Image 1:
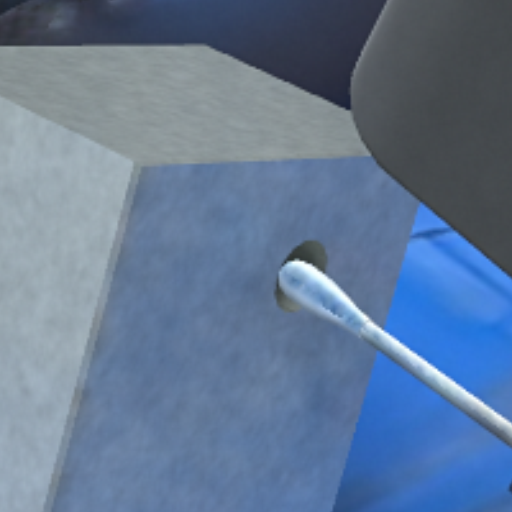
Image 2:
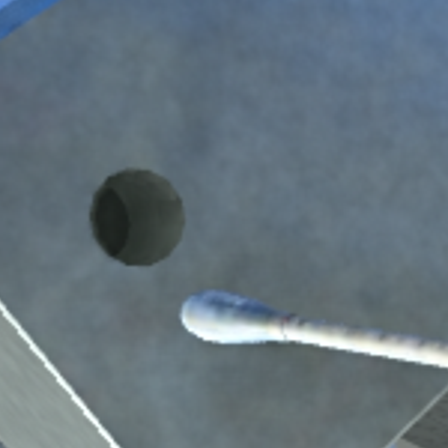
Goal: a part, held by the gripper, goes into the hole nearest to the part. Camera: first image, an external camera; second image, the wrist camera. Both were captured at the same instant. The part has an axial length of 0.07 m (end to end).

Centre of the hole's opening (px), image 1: [301, 276]
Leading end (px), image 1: [285, 271]
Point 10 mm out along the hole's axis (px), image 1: [366, 308]
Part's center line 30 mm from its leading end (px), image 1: [452, 391]
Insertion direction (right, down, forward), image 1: [-0.74, -0.38, 0.56]
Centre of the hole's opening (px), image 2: [138, 217]
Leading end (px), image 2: [192, 311]
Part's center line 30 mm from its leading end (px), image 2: [410, 348]
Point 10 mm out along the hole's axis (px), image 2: [183, 212]
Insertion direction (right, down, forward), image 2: [-0.62, -0.02, 0.78]
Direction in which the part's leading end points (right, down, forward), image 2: [-0.74, -0.12, 0.66]
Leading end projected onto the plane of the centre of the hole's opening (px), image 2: [173, 311]
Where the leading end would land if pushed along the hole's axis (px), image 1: [259, 258]

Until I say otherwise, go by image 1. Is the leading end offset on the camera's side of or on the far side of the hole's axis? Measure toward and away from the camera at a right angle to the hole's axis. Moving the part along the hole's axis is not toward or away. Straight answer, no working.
Camera's side

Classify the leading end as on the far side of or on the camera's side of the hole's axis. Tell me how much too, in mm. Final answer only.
Camera's side, 9.2 mm

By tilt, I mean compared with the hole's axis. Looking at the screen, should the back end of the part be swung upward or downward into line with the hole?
upward

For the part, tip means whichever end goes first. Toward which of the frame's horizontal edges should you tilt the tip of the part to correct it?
Toward the bottom edge

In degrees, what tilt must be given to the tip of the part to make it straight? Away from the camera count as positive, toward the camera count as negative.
-8°

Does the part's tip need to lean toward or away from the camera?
It needs to lean toward the camera.
